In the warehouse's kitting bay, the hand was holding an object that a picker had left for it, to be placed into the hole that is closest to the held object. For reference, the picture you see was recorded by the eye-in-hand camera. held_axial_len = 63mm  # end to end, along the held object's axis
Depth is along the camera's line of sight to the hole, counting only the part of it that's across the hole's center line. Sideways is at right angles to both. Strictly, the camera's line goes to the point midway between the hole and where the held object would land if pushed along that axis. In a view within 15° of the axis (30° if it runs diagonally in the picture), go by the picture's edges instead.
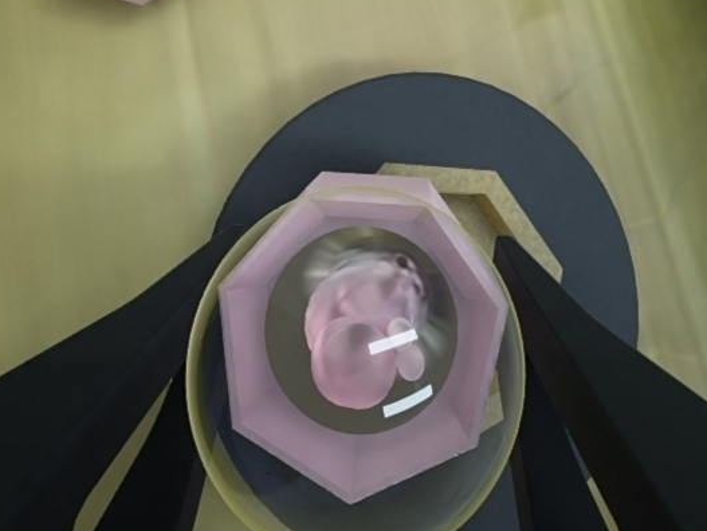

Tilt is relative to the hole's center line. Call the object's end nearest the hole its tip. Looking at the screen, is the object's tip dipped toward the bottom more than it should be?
No
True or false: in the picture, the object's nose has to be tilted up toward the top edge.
False
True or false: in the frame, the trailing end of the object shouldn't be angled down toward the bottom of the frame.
True
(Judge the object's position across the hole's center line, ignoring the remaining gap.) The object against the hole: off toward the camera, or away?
toward the camera
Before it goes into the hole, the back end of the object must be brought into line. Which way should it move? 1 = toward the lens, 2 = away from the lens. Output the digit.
2
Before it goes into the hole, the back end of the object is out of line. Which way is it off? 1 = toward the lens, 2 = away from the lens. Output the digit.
1
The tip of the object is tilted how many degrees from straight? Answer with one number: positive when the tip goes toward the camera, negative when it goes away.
-13°
